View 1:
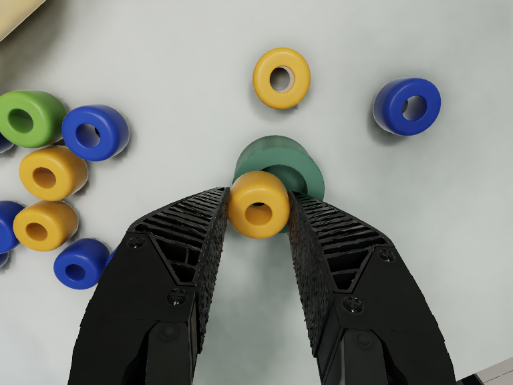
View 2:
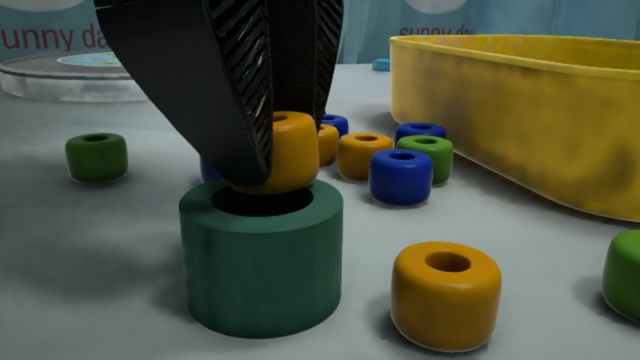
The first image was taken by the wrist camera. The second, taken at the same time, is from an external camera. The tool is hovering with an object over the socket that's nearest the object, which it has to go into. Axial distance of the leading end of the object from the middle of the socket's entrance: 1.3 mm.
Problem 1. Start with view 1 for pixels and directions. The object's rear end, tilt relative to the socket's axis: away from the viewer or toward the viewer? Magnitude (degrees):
5° away
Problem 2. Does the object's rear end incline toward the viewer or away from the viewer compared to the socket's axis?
Away
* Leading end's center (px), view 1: (257, 195)
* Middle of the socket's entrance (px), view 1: (278, 193)
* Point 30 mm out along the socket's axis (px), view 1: (284, 220)
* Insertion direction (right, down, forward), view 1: [-0.01, -0.36, 0.93]
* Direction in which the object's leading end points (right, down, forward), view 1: [-0.01, -0.44, 0.90]
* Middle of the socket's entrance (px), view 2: (262, 197)
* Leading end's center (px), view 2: (273, 181)
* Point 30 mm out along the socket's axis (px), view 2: (259, 90)
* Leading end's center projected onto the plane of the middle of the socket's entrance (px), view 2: (273, 185)
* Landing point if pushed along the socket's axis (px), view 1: (257, 194)
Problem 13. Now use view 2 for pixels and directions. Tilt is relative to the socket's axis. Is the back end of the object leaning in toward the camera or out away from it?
away
